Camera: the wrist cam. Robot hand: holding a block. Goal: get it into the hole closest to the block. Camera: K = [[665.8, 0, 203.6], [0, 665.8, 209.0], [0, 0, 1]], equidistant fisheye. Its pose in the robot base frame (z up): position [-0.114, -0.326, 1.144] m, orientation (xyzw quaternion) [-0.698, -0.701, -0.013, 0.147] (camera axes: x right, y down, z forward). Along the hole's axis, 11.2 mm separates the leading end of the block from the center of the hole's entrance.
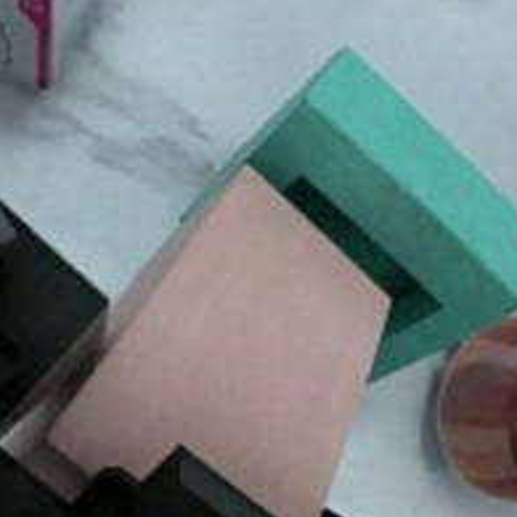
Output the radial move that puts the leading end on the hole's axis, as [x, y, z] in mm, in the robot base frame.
[8.8, 12.9, 3.3]

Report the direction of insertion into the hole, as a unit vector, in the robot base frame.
[-0.69, 0.58, -0.43]

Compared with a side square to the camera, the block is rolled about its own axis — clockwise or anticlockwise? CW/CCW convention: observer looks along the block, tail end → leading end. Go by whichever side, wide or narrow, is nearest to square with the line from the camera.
clockwise

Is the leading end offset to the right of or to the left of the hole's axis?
left

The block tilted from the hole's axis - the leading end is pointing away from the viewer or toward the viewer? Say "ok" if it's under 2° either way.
away

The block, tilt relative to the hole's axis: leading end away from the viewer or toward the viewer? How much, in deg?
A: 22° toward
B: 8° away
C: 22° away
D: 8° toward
B

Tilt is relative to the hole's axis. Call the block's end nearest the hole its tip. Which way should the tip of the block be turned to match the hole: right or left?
Right

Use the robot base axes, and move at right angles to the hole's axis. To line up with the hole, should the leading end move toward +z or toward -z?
+z

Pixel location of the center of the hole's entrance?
(318, 284)

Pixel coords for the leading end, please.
(262, 280)

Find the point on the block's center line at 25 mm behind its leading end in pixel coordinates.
(234, 332)

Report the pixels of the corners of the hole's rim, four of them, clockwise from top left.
(203, 262), (300, 174), (446, 307), (330, 368)

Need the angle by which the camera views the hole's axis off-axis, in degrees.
48°

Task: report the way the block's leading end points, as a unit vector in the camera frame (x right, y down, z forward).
[0.39, -0.52, 0.76]

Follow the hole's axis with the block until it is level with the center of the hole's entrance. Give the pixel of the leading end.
(276, 257)

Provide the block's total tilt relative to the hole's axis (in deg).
8°
